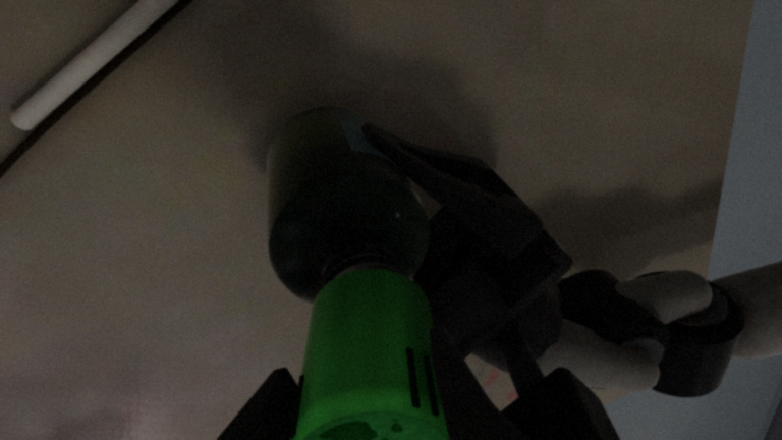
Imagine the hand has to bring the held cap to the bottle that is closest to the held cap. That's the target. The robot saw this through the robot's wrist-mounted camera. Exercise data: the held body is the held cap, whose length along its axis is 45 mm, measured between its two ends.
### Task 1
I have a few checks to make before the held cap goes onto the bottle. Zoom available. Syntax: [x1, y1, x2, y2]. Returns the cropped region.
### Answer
[260, 130, 570, 440]
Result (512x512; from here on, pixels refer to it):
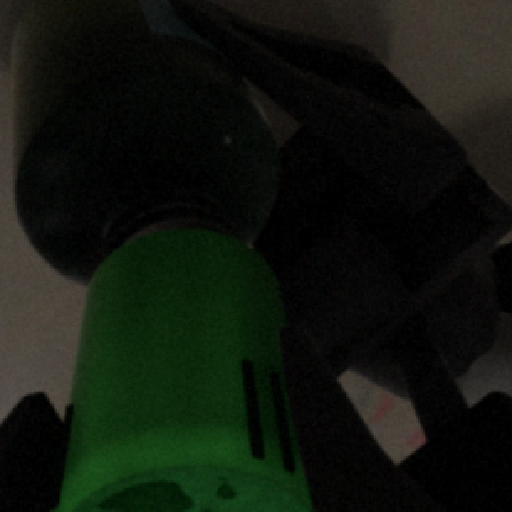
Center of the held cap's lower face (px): (183, 306)
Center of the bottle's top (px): (175, 272)
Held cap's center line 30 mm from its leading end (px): (186, 447)
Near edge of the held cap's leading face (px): (163, 228)
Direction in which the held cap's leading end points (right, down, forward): [-0.06, -0.50, 0.87]
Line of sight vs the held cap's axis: 43 degrees
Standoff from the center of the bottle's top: 7.8 mm
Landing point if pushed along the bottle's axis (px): (175, 277)
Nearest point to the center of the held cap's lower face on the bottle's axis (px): (183, 301)
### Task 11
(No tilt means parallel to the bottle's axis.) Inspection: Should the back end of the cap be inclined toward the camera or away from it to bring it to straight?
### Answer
The back end should be inclined 6° away from the camera.
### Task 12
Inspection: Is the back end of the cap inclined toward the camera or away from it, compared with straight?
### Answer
The back end is inclined 6° toward the camera.
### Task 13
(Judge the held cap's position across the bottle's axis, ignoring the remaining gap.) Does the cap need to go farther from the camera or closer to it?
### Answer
Closer to the camera, by 1.5 mm.
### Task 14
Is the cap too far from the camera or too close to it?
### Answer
Too far from the camera, by 1.5 mm.
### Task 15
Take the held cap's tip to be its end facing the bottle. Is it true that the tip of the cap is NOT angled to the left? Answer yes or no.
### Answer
yes
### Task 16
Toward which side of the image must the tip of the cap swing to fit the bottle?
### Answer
Left
